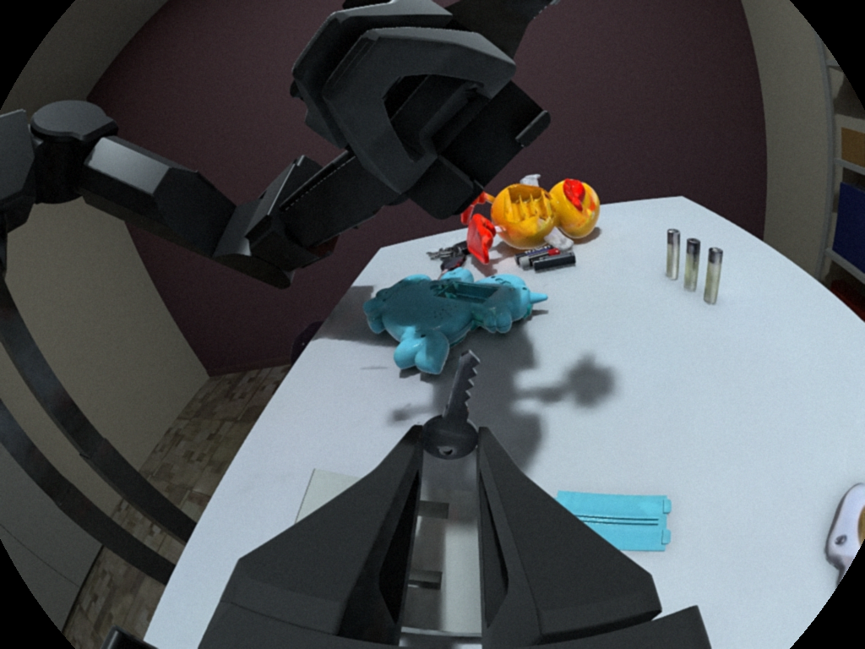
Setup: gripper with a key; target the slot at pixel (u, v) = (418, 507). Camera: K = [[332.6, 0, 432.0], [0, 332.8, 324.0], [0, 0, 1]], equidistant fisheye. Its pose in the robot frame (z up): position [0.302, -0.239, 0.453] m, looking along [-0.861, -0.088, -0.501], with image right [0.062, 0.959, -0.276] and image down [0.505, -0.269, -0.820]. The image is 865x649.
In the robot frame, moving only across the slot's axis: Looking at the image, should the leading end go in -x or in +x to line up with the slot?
+x

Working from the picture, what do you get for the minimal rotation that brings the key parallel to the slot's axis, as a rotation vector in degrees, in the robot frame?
[8, 12, -5]

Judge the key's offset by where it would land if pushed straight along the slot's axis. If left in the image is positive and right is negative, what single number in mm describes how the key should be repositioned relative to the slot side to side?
+8 mm

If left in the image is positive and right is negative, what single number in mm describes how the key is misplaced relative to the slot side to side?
-8 mm

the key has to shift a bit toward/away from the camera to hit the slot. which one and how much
toward, 8 mm

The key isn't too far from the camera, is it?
Yes, it is.

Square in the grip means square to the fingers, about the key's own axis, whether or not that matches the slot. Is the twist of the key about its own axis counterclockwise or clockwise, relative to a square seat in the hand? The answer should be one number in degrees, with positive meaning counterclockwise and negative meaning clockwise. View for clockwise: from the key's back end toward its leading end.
1

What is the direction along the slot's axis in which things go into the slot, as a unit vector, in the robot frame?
[-0.09, -0.31, -0.95]

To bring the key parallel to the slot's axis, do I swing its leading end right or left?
right

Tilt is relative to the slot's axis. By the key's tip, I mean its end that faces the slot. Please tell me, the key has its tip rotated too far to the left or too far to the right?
Too far to the left.

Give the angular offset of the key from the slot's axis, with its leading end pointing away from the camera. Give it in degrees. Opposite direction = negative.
-14

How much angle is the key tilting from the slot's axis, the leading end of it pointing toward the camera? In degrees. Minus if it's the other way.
14

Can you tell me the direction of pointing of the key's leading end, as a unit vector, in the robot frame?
[0.13, -0.43, -0.89]
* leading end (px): [443, 457]
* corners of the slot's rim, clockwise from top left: [389, 495], [449, 503], [447, 519], [386, 511]
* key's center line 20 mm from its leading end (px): [455, 413]
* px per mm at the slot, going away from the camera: 2.2
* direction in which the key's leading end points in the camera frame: [-0.16, 0.91, 0.37]
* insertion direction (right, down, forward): [-0.04, 0.81, 0.58]
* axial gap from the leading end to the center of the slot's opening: 29 mm
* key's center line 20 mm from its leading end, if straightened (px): [448, 423]
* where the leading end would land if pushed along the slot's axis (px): [439, 492]
